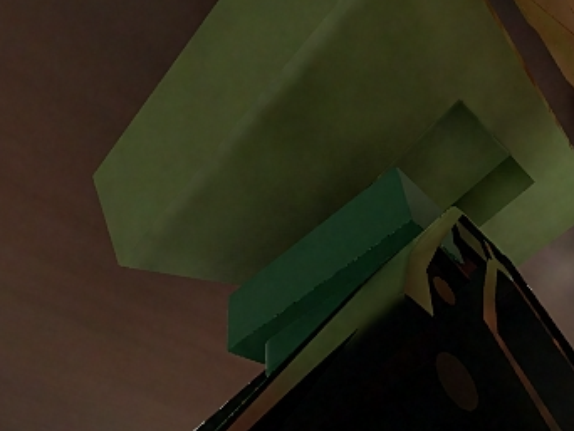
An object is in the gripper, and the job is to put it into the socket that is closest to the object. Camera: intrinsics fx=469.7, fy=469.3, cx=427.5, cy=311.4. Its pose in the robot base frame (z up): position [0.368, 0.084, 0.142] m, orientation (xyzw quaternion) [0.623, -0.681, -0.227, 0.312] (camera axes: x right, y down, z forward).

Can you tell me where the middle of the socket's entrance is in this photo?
(427, 214)

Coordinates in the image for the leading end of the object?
(380, 286)

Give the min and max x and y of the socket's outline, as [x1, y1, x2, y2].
[295, 98, 535, 284]

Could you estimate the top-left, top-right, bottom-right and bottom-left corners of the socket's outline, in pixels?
(295, 254), (459, 98), (535, 182), (408, 284)

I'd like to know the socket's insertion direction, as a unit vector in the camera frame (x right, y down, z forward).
[-0.46, -0.82, 0.34]

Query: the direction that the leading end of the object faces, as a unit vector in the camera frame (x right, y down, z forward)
[-0.22, -0.79, 0.57]

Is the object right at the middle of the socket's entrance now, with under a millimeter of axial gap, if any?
No

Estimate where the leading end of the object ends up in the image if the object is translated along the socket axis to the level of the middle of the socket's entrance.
(350, 228)

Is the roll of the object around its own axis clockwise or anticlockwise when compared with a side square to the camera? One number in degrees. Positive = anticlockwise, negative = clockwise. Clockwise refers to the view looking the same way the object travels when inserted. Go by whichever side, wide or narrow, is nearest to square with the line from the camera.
33

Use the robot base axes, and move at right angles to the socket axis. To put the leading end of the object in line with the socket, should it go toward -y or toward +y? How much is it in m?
0.0136 m -y

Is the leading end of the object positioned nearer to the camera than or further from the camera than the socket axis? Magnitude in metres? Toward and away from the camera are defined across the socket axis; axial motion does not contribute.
0.0086 m nearer

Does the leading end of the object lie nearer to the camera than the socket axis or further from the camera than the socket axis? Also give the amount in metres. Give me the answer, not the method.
0.0086 m nearer

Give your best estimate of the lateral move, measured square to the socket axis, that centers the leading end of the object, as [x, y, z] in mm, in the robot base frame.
[-3.1, -13.6, -6.3]

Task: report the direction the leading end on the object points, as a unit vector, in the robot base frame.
[0.17, 0.08, -0.98]

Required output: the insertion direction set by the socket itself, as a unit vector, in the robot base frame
[0.35, 0.33, -0.88]

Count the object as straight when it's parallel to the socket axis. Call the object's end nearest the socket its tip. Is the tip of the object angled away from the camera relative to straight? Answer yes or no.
yes

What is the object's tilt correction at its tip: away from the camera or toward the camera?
The tip needs 15° toward the camera.

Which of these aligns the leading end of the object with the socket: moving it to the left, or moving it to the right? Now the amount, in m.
0.0127 m right
